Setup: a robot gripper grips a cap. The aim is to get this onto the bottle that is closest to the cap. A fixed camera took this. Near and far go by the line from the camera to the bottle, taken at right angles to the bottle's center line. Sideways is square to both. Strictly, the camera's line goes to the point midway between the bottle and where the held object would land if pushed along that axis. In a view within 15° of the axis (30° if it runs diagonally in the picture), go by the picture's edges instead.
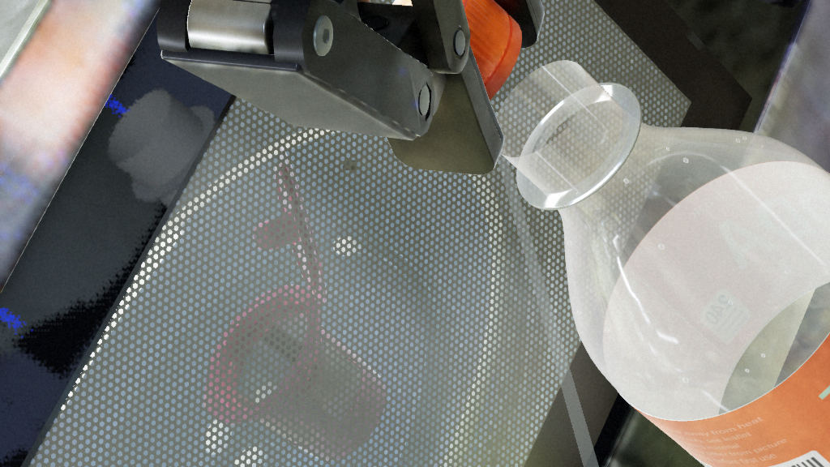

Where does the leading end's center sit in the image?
[466, 73]
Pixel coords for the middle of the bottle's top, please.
[575, 142]
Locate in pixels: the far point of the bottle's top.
[544, 114]
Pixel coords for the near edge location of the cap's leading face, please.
[491, 98]
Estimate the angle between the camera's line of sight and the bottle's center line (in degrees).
55.1
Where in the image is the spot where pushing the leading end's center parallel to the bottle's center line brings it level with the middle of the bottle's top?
[567, 167]
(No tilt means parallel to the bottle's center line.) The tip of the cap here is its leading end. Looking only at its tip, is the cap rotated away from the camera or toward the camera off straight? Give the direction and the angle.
Toward the camera, 2.6°
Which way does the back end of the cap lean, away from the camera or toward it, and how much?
Away from the camera, 2.6 degrees.
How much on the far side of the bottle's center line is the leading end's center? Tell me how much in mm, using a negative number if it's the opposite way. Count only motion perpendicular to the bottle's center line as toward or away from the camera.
-4.2
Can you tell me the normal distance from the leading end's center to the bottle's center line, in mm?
6.6
